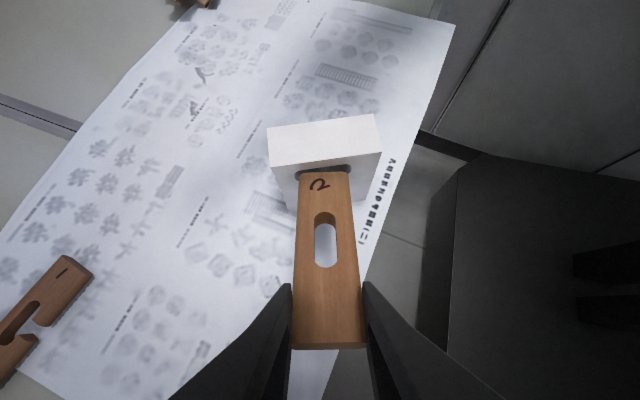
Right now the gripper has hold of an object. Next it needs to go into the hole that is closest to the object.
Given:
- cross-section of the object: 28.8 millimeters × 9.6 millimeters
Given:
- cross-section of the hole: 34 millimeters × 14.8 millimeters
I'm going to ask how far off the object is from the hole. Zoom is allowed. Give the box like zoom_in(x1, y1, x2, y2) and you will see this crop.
zoom_in(210, 120, 470, 380)
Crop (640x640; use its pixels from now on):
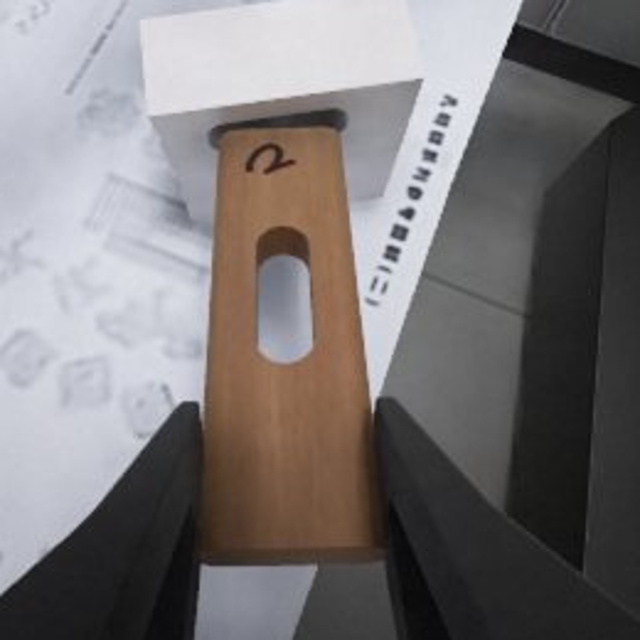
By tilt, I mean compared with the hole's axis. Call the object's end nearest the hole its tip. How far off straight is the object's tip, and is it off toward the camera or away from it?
21°, away from the camera
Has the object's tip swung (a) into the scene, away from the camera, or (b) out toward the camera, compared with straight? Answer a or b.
a
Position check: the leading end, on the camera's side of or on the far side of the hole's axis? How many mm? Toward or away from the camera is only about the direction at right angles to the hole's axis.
0.4 mm to the camera's side
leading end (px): (279, 143)
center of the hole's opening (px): (278, 130)
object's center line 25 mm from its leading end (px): (282, 225)
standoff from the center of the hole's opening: 3.5 mm
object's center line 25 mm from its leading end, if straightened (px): (295, 243)
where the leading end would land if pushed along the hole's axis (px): (277, 130)
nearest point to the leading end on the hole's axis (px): (280, 143)
